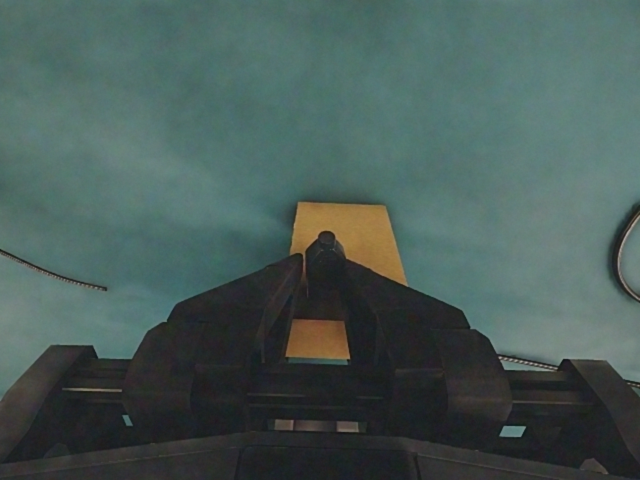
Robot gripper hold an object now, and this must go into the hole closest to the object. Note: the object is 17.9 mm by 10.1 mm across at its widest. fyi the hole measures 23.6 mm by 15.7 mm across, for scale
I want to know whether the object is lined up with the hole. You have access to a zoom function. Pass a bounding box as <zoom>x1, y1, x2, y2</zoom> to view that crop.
<zoom>270, 200, 390, 320</zoom>
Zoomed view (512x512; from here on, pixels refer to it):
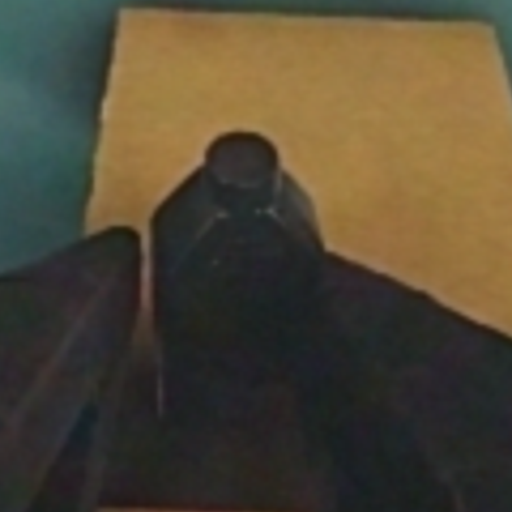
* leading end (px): (231, 357)
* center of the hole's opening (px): (256, 382)
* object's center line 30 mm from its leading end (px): (240, 191)
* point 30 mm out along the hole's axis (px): (270, 178)
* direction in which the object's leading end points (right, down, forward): [-0.02, 0.66, 0.75]
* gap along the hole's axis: 3.6 mm
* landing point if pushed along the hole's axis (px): (229, 379)

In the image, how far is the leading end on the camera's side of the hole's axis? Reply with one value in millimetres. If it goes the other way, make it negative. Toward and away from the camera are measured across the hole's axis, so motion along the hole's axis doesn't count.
-0.2

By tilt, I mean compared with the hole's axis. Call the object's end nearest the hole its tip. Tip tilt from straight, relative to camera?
13° away from the camera.

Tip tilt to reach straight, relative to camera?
13° toward the camera.

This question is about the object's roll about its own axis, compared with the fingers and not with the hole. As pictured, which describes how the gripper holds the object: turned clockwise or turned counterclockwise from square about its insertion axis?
It's held turned counterclockwise from square.

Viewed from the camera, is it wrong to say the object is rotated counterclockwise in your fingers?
No

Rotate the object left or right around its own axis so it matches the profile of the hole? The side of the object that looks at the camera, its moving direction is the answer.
left

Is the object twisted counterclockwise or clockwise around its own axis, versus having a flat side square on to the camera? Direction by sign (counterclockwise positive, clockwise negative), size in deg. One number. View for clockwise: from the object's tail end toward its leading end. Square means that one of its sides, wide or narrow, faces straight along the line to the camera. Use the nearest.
12
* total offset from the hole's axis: 3.2 mm
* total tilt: 13°
